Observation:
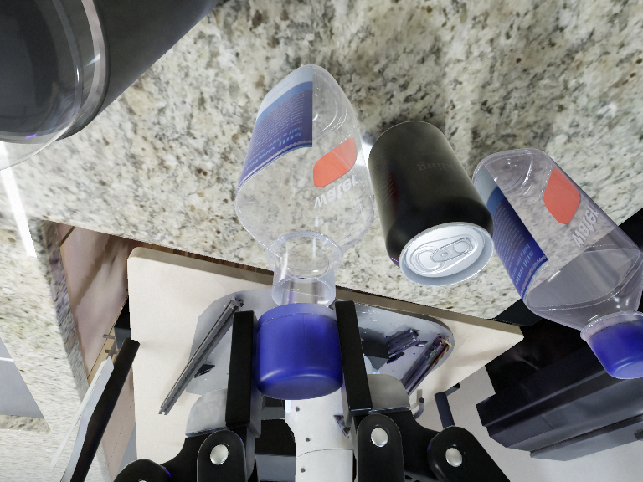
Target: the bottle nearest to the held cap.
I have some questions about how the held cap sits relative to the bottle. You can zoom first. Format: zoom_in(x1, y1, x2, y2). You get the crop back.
zoom_in(230, 240, 430, 440)
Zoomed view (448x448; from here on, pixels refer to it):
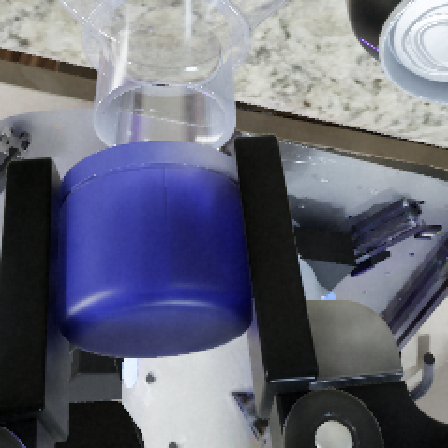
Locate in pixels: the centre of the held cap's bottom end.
(154, 186)
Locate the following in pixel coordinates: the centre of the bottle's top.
(164, 123)
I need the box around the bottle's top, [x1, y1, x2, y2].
[92, 77, 236, 162]
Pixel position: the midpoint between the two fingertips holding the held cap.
(153, 175)
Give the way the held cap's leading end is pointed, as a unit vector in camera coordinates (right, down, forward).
[-0.07, -0.76, 0.65]
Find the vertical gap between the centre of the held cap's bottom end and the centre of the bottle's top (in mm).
11.8
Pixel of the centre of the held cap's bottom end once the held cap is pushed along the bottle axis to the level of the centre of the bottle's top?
(156, 127)
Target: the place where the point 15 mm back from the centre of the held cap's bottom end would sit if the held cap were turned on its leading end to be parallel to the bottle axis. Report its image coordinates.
(151, 273)
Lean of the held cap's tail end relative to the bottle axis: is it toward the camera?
no
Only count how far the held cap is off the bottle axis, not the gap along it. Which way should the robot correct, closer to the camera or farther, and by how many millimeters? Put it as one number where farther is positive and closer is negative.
-1.4 mm
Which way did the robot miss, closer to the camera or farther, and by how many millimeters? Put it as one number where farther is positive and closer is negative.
+1.4 mm
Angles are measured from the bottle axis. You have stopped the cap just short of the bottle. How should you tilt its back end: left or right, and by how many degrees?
Left, 4°
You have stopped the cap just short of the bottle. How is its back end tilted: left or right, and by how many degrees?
Right, 4°
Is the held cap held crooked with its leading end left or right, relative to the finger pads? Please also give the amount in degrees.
1° right
